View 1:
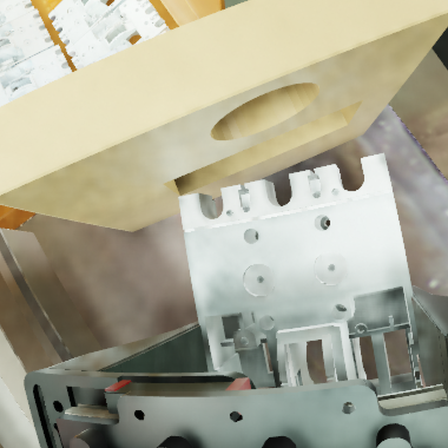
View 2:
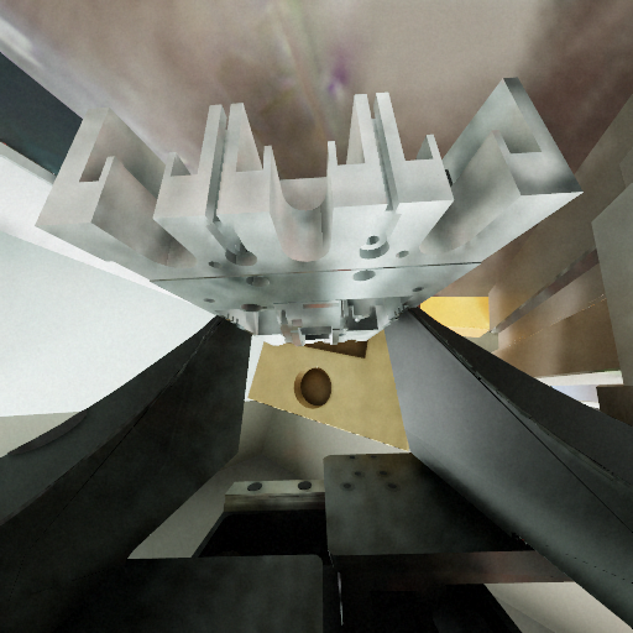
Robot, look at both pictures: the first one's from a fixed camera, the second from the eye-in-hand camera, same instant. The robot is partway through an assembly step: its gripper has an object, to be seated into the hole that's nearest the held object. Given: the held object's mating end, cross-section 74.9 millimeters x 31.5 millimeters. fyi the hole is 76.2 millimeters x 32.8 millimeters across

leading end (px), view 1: [285, 181]
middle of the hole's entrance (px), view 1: [265, 151]
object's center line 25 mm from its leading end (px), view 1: [298, 246]
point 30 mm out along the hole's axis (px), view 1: [298, 224]
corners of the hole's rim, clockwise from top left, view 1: [162, 183], [363, 99], [347, 124], [180, 195]
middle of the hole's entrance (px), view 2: [324, 331]
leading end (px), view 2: [318, 324]
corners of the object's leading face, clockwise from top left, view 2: [273, 309], [361, 304], [365, 340], [273, 345]
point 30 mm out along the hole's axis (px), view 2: [315, 322]
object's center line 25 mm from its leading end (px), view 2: [317, 316]
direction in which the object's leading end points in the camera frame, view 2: [0.03, 0.28, 0.96]
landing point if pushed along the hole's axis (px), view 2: [321, 328]
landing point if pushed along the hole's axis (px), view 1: [271, 150]

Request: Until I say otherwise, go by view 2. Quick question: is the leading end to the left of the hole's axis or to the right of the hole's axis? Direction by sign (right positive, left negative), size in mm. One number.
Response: -2.1

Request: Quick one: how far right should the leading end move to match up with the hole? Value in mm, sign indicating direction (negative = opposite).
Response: +2.1

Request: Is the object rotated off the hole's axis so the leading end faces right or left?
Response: left

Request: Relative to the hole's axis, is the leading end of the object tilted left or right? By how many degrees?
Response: left, 13 deg

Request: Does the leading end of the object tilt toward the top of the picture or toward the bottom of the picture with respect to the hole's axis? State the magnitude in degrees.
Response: up, 3 deg

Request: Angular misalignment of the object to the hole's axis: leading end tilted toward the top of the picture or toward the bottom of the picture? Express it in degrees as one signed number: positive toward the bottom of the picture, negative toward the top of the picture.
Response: -3

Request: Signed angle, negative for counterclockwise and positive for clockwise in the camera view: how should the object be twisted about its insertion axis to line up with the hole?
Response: 15°

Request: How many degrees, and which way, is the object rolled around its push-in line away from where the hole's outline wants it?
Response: 15° counterclockwise.
